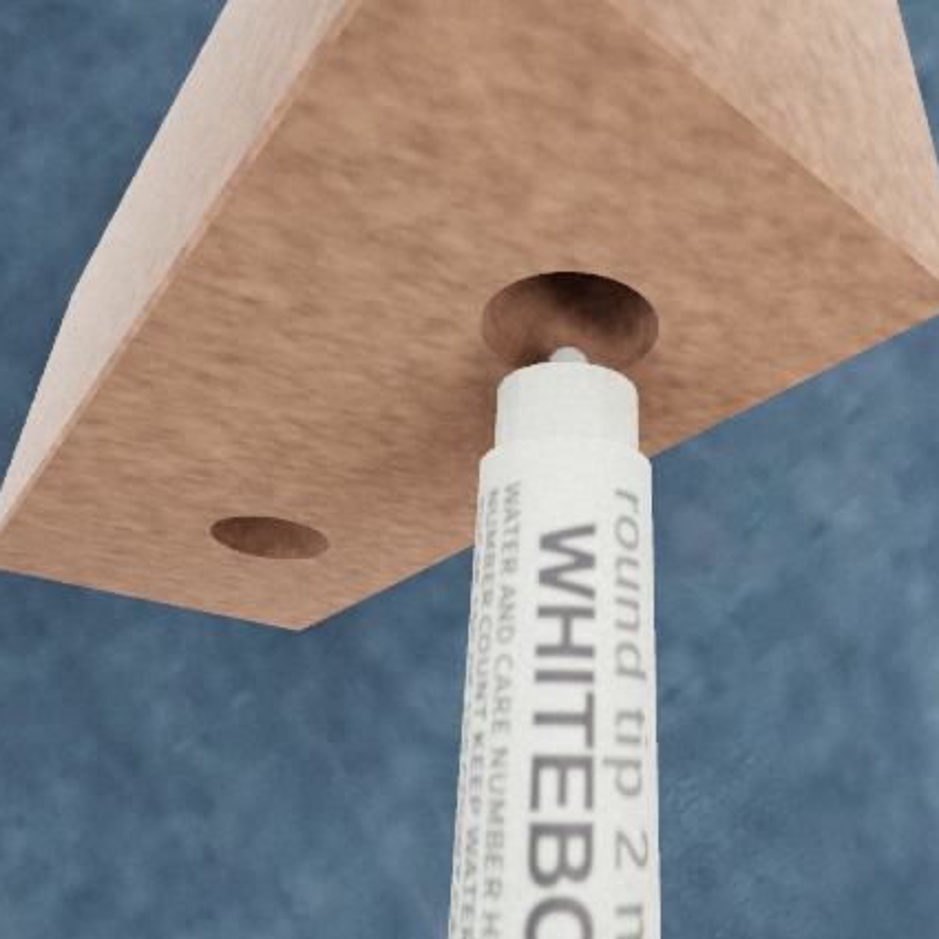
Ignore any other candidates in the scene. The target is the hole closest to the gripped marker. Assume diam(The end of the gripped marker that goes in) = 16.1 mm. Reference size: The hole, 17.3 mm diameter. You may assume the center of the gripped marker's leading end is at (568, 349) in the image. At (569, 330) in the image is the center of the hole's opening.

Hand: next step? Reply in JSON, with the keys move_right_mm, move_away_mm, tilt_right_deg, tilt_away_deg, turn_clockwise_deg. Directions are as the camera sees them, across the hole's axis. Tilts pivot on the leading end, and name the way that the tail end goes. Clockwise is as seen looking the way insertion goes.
{"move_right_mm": 0.1, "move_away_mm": -2.9, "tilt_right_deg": 0, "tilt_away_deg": -5, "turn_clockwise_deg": 0}
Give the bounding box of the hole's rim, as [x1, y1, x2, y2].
[480, 271, 659, 379]
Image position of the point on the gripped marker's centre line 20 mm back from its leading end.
(564, 541)
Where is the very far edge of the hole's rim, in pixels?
(568, 379)
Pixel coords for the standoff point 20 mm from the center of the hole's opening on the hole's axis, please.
(565, 519)
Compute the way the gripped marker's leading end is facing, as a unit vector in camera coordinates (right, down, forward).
[0.01, -0.92, 0.39]
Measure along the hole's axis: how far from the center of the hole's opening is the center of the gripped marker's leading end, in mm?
0 mm
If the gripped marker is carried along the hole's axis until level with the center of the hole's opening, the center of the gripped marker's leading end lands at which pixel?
(568, 347)
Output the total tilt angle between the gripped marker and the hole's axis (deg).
5°
